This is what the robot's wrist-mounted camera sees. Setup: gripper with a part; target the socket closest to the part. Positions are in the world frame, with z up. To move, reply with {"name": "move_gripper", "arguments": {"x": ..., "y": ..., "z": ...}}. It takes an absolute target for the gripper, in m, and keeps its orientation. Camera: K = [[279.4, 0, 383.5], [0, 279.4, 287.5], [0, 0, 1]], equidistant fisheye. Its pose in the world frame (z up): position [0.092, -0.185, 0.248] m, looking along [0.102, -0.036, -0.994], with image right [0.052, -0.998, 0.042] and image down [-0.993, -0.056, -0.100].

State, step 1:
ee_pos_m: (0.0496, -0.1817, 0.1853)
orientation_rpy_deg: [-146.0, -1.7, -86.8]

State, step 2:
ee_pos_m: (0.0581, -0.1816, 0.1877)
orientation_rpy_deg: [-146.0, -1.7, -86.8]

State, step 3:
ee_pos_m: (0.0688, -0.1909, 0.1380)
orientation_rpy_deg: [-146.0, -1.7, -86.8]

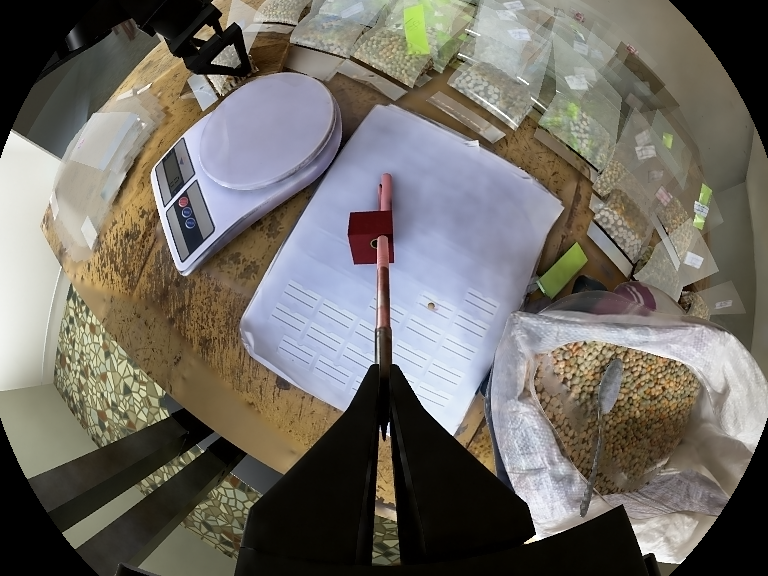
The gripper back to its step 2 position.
{"name": "move_gripper", "arguments": {"x": 0.0581, "y": -0.1816, "z": 0.1877}}
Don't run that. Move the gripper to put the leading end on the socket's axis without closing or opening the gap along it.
{"name": "move_gripper", "arguments": {"x": 0.0657, "y": -0.1879, "z": 0.1323}}
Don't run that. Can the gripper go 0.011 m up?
{"name": "move_gripper", "arguments": {"x": 0.0688, "y": -0.1909, "z": 0.1490}}
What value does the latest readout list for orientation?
[-146.0, -1.7, -86.8]
